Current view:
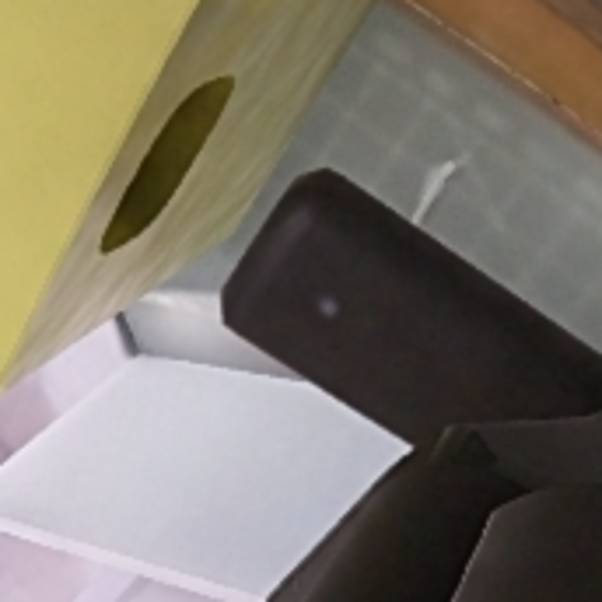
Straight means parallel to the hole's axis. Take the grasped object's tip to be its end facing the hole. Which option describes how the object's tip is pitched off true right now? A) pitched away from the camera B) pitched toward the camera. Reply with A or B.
B
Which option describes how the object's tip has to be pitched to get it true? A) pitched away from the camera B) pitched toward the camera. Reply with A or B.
A
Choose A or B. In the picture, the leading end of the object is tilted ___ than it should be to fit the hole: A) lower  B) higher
A
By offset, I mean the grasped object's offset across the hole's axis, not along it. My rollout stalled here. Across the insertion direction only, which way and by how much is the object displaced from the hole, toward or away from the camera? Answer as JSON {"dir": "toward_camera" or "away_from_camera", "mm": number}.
{"dir": "away_from_camera", "mm": 5.3}
